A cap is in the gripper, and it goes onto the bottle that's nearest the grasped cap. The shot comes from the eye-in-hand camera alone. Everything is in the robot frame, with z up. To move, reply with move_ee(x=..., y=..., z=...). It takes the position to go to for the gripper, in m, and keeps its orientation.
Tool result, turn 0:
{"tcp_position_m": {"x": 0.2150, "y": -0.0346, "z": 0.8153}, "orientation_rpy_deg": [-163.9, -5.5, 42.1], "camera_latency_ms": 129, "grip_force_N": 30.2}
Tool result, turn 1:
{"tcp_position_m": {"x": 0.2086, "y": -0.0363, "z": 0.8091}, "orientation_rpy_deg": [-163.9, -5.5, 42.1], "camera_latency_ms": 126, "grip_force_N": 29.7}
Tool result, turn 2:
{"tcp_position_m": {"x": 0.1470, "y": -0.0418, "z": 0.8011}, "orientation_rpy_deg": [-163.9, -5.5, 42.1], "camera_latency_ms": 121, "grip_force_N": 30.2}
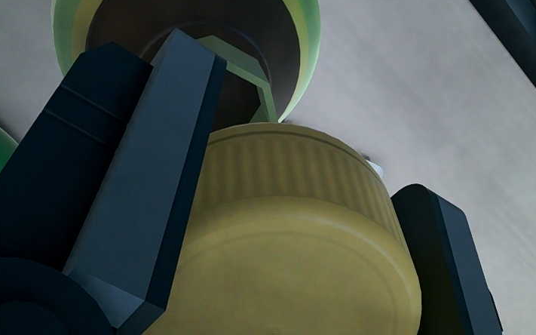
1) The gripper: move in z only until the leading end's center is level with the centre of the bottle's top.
move_ee(x=0.1470, y=-0.0418, z=0.7635)
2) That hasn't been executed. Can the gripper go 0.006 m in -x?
move_ee(x=0.1410, y=-0.0418, z=0.8011)
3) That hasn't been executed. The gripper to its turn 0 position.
move_ee(x=0.2150, y=-0.0346, z=0.8153)
